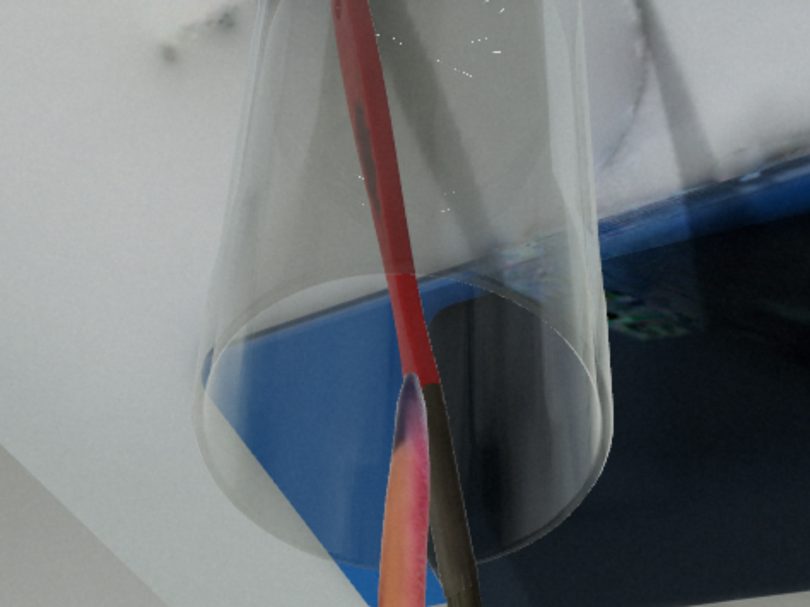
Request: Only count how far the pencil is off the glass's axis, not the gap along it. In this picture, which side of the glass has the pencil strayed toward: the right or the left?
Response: It has strayed toward the right.
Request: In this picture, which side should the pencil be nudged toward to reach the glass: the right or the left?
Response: It should be nudged toward the left.
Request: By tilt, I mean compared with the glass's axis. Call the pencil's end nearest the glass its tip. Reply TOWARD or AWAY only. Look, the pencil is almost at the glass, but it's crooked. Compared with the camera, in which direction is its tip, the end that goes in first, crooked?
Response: AWAY
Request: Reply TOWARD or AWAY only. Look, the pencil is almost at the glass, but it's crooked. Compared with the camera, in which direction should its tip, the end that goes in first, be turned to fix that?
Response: TOWARD
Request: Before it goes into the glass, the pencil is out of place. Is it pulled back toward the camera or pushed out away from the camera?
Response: Pulled back
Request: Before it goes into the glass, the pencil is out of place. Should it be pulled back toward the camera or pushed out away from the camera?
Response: Pushed out
